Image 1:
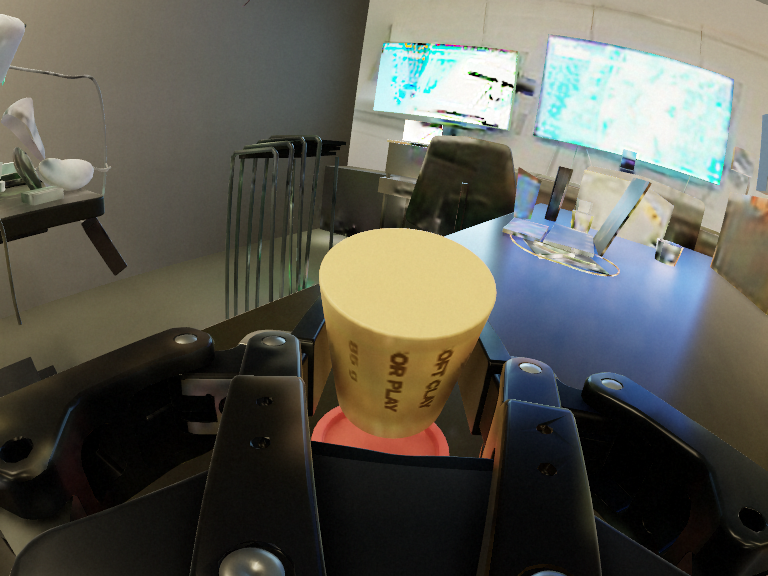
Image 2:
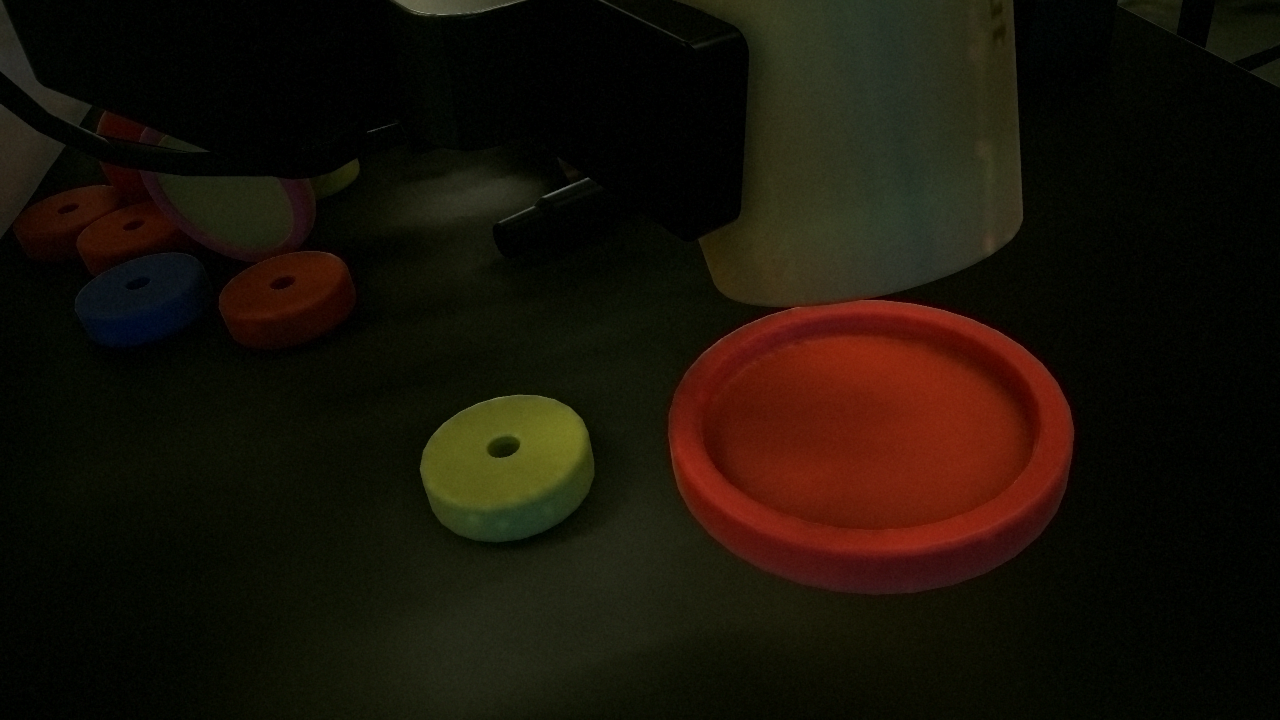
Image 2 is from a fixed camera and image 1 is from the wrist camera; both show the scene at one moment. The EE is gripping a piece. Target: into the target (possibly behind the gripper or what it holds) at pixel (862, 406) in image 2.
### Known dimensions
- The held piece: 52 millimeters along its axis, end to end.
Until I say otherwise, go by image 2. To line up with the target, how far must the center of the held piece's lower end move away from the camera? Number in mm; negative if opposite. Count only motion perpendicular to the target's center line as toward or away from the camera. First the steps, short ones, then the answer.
Image 2: leading end at (862, 246), target at (862, 406)
Image 1: leading end at (390, 392), target at (381, 442)
Let g be the gap along the axis, d the offset away from image 2's camera, and s the offset to the right in image 2
s ≈ -0.3 mm
In image 2 it looks 19.6 mm out along the axis: 0.77 g + 0.64 d = 19.6
In image 1 it looks 17.8 mm out along the axis: 0.71 g - 0.5 d + 0.5 s = 17.8
Solving: g = 25.4 mm, d = 0.1 mm
So: -0.1

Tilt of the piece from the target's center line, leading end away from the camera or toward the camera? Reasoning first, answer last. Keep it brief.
If it were straight, the piece would be seen about 59° from end-on
It's seen about 72° from end-on
Its tail end leans 72 - 59 = 13° away from the camera, so its leading end points toward the camera
So: Toward
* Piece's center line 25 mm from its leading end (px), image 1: (398, 345)
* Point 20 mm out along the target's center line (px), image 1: (388, 403)
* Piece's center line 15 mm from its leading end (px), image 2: (837, 127)
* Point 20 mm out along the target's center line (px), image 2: (864, 284)
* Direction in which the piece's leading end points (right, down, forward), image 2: [0.27, 0.89, 0.36]
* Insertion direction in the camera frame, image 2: [0.12, 0.80, 0.59]
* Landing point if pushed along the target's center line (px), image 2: (860, 405)
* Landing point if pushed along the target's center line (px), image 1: (381, 442)

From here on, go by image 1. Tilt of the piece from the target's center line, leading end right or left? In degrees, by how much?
1 degree right
